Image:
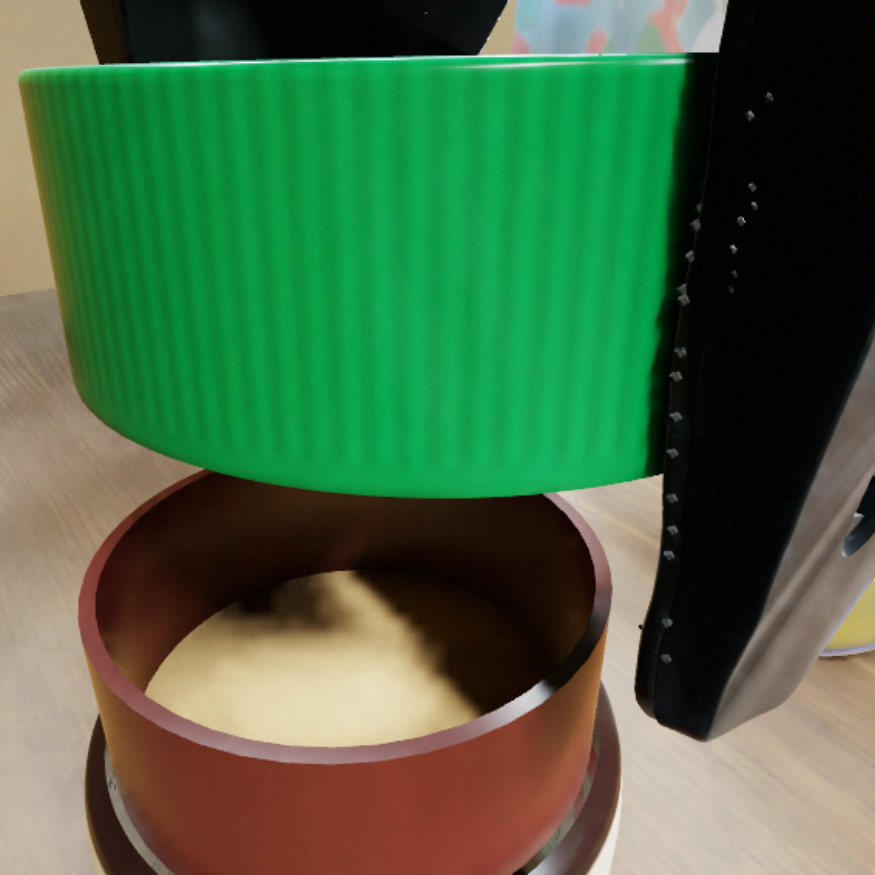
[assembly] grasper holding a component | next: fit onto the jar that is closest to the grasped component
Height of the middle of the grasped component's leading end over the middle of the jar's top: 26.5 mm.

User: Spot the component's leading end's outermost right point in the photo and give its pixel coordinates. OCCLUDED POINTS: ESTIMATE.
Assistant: [765, 323]
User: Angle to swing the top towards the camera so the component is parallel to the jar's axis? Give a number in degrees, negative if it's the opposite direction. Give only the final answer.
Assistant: +1
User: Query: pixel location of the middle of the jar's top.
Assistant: [348, 551]
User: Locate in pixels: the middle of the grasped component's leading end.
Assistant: [430, 329]
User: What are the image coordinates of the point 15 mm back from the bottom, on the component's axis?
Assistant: [432, 173]
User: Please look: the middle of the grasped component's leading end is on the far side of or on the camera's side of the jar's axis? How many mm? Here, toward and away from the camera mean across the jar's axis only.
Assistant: 0 mm
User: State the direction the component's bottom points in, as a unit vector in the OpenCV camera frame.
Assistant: [0.02, 0.90, 0.43]
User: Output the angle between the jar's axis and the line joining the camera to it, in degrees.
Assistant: 55°
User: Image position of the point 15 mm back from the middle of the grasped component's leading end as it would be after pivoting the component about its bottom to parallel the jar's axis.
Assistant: [432, 173]
